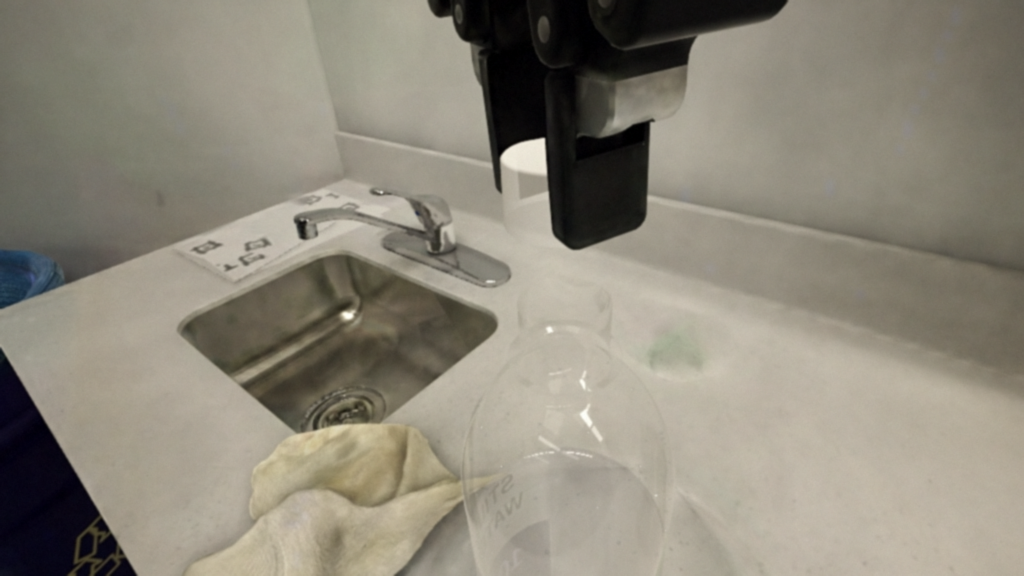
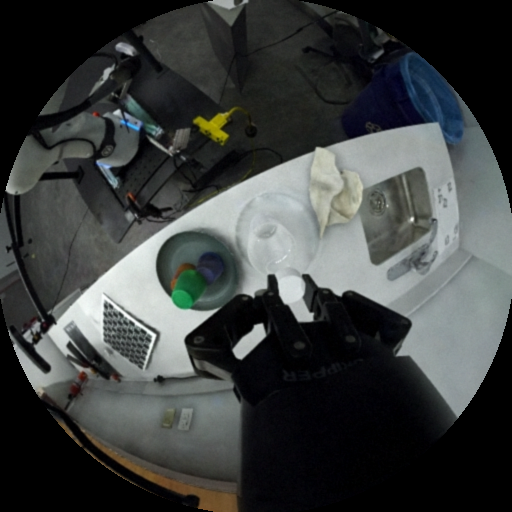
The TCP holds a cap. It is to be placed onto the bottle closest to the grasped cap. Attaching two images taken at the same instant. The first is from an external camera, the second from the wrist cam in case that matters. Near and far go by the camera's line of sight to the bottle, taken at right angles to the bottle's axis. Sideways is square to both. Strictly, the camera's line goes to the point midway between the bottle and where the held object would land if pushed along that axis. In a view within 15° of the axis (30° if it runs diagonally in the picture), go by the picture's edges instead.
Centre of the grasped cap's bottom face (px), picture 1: [560, 220]
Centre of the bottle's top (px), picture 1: [564, 351]
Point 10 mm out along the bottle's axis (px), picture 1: [564, 324]
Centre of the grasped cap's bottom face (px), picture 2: [287, 280]
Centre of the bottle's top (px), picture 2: [276, 264]
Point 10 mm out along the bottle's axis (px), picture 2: [277, 267]
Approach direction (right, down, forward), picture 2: [-0.01, -0.33, 0.94]
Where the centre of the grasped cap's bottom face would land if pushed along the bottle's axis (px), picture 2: [281, 266]
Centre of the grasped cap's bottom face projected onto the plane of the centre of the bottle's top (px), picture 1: [562, 338]
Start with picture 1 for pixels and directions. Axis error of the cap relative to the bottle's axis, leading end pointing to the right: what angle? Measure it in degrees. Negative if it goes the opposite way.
-1
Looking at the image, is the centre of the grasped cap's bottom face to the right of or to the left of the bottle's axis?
Left
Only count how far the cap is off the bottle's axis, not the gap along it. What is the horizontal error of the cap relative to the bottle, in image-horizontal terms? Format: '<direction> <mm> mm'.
left 0.7 mm
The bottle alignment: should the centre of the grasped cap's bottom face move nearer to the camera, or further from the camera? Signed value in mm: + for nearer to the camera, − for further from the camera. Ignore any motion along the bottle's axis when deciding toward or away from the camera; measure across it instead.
6.4
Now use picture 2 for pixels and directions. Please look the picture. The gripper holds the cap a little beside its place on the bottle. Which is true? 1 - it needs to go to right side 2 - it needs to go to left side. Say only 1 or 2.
2
